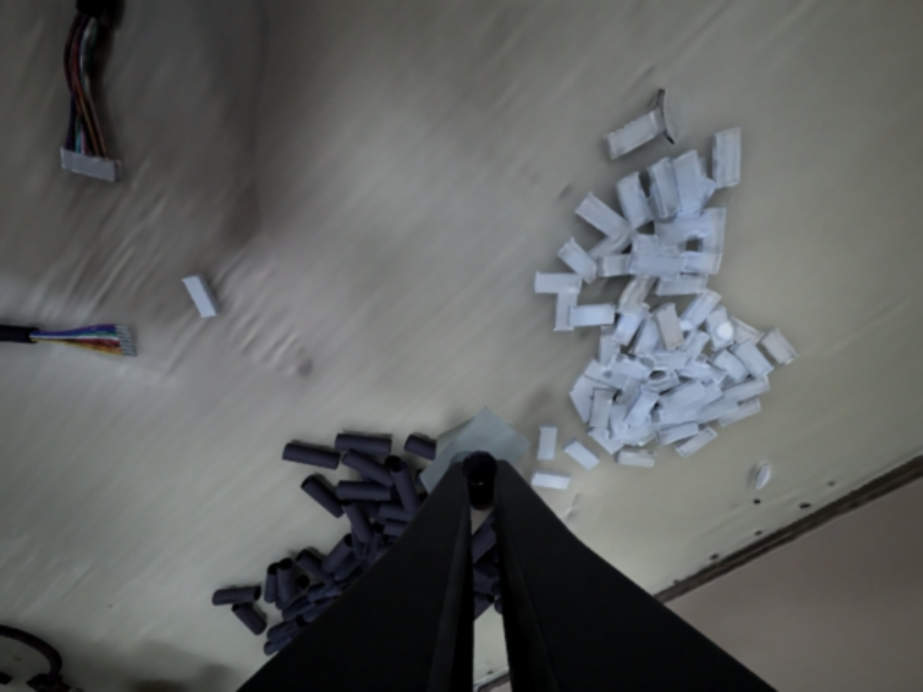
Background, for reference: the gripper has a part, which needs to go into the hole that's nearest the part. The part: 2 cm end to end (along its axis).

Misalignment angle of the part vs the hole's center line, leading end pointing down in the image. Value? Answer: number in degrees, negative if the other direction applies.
1
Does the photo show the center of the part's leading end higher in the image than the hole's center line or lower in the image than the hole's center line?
Lower
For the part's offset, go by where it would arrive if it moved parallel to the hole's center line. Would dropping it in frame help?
No
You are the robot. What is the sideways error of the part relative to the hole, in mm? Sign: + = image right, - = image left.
+4 mm
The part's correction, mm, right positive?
-4 mm
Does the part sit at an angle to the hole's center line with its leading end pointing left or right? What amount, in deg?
Right, 1°
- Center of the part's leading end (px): [481, 495]
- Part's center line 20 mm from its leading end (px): [479, 468]
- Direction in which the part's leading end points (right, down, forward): [0.06, 0.55, 0.83]
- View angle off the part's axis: 13°
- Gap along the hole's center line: 8 mm
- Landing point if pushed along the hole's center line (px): [481, 503]
